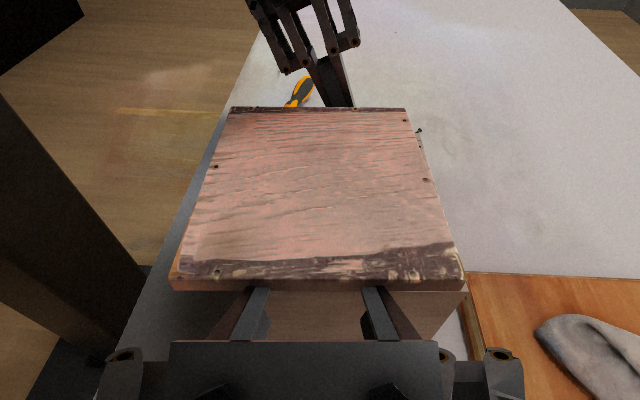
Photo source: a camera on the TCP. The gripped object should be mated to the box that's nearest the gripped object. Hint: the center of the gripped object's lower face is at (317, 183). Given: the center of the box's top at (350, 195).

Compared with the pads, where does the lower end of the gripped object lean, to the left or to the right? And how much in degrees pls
0°
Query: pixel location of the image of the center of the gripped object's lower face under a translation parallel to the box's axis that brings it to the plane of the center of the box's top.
(317, 216)
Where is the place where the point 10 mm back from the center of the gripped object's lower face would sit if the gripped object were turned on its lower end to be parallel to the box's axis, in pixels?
(318, 172)
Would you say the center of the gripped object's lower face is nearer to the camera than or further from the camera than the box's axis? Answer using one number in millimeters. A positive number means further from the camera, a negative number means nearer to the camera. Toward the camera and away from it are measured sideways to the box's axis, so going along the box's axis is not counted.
-23.9
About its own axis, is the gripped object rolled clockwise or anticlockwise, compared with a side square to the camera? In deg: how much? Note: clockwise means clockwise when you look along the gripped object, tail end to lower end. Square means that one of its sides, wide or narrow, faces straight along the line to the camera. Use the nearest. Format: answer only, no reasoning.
0°
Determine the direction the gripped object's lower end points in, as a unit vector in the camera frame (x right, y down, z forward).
[-0.01, 0.71, 0.70]
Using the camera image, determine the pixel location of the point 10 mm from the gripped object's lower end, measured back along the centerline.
(318, 172)
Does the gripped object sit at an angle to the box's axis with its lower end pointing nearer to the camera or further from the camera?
nearer
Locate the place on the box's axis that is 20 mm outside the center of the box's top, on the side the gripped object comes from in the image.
(352, 178)
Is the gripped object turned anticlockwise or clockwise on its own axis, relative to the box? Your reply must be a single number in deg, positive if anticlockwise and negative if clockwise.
0
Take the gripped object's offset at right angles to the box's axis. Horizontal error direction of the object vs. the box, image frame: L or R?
L
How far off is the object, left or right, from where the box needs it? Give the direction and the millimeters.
24.8 mm left
